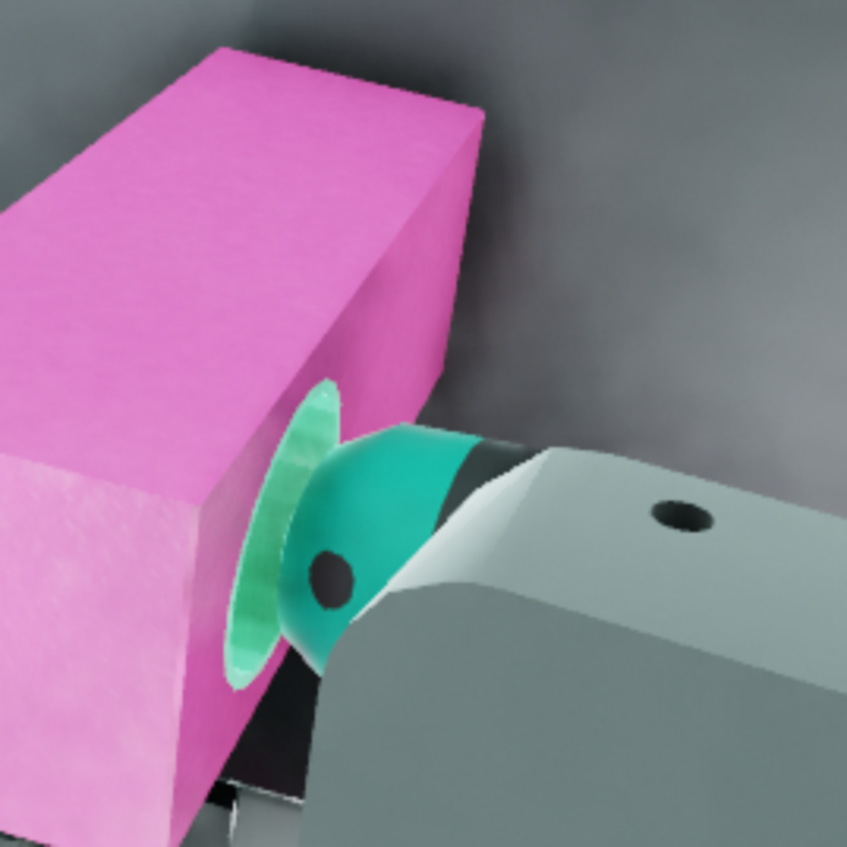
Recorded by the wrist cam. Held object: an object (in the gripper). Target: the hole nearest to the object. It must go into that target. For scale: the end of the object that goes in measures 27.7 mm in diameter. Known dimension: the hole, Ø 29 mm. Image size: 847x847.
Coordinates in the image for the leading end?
[300, 536]

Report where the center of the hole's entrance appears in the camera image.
[287, 531]

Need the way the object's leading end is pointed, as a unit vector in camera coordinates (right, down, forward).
[-0.97, -0.19, 0.18]

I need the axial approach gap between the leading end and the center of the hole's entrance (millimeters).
2 mm

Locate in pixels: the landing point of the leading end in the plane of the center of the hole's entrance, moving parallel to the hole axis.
[281, 531]

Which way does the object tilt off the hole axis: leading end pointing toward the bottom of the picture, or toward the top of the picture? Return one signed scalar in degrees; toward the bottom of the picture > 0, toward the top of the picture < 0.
0.8

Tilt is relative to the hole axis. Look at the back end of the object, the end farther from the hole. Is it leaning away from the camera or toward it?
Toward it

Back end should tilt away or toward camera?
away

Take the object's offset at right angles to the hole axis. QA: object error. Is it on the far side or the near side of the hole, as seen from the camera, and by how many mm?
Near side, 3 mm

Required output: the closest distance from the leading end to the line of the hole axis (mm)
3 mm
